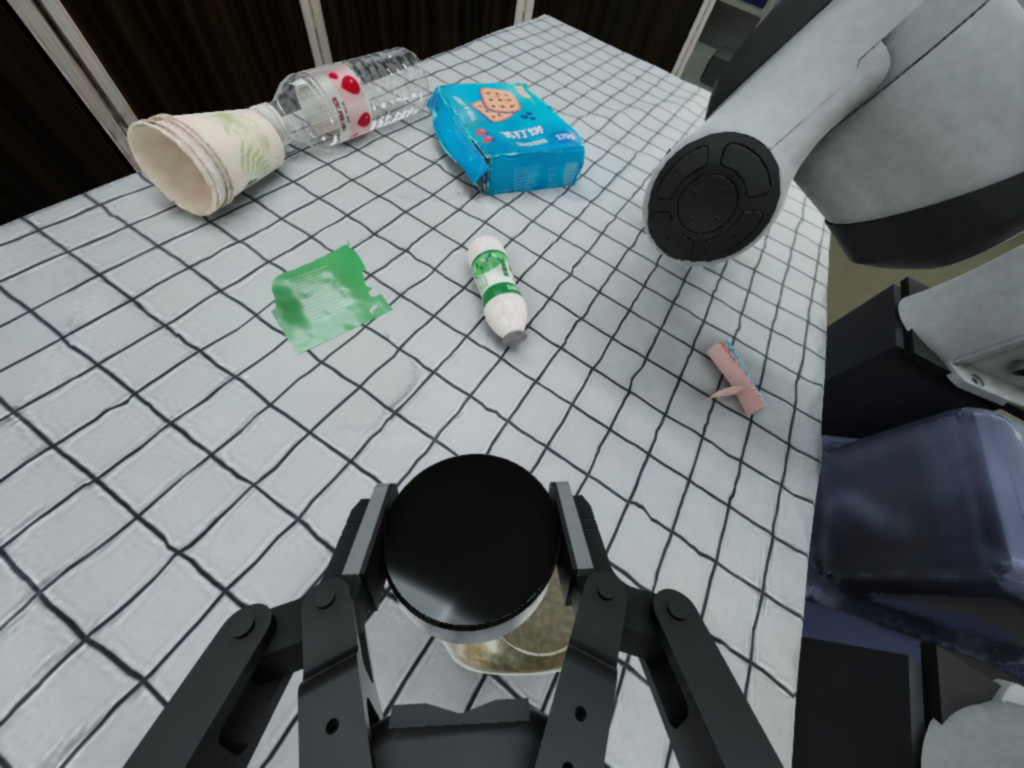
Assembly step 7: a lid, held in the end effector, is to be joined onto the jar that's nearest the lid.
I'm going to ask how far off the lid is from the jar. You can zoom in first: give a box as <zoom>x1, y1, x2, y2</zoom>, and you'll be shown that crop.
<zoom>260, 370, 640, 750</zoom>
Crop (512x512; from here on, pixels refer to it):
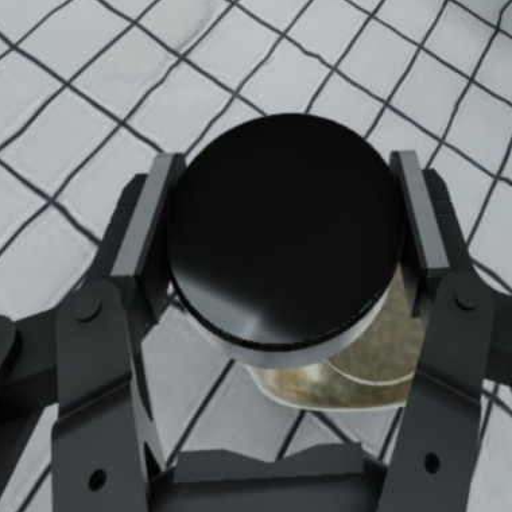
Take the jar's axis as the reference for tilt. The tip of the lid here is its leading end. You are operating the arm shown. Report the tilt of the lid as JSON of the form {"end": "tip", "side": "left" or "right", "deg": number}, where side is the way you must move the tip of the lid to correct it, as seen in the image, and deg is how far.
{"end": "tip", "side": "left", "deg": 6.4}
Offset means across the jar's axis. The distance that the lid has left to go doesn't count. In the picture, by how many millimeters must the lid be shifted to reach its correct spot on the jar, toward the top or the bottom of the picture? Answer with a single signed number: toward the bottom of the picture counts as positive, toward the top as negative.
+12.5 mm
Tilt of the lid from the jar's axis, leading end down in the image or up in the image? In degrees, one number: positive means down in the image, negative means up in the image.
19.0
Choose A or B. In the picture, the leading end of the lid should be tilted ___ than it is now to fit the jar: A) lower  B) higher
B
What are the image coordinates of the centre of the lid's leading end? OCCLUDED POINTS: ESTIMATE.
[288, 236]
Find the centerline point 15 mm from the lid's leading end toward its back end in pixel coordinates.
[287, 212]
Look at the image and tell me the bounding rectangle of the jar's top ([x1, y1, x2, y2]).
[298, 199, 454, 384]
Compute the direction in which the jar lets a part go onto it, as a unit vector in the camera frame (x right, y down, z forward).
[-0.17, 0.48, 0.86]
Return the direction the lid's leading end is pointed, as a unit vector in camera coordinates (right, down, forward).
[-0.05, 0.74, 0.67]
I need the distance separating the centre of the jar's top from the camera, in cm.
17.4 cm
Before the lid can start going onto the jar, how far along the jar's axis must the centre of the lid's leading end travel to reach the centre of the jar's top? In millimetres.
Hard to tell from nearly end-on: probably 13 to 32 mm. A look from the side would settle it.
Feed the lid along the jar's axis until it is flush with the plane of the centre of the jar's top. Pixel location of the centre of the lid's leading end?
[283, 240]
